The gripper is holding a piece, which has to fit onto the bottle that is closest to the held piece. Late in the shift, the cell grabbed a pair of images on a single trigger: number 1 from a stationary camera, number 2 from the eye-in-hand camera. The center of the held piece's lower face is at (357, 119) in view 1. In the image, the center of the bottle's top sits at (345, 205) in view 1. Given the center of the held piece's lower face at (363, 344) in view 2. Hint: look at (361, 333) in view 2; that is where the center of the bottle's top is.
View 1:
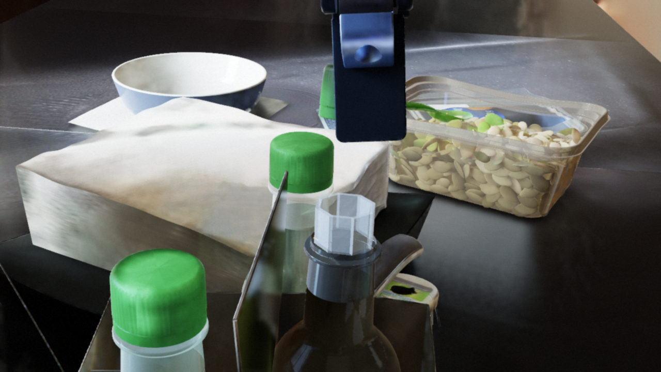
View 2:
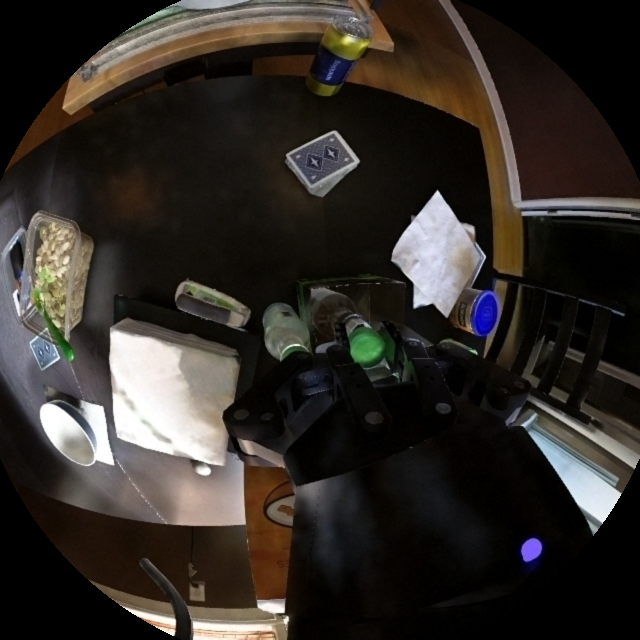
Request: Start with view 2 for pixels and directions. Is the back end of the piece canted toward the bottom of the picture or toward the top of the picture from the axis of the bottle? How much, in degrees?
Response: Up, 1.6 deg
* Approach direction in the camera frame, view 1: [-0.04, 0.91, 0.41]
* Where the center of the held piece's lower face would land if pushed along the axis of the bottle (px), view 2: (349, 333)

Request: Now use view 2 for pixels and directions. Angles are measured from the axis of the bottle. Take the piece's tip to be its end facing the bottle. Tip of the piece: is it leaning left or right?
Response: Right.
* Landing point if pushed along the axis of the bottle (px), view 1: (353, 193)
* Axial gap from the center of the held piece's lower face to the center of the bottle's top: 26.6 mm
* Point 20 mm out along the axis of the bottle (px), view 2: (372, 341)
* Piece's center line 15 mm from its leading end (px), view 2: (367, 351)

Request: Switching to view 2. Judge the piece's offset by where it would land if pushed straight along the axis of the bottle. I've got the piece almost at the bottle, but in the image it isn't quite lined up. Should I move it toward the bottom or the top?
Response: bottom

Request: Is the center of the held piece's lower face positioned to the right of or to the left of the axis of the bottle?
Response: Left

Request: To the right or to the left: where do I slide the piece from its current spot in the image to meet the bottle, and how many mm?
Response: To the right, 10.2 mm
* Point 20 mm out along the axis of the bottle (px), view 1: (348, 149)

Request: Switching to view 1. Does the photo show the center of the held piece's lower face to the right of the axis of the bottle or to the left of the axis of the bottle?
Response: Right

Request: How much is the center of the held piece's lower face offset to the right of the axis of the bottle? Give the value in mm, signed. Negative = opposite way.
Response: 2.3

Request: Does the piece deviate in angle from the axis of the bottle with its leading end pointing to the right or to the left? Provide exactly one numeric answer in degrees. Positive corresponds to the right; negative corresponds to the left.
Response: -3.1
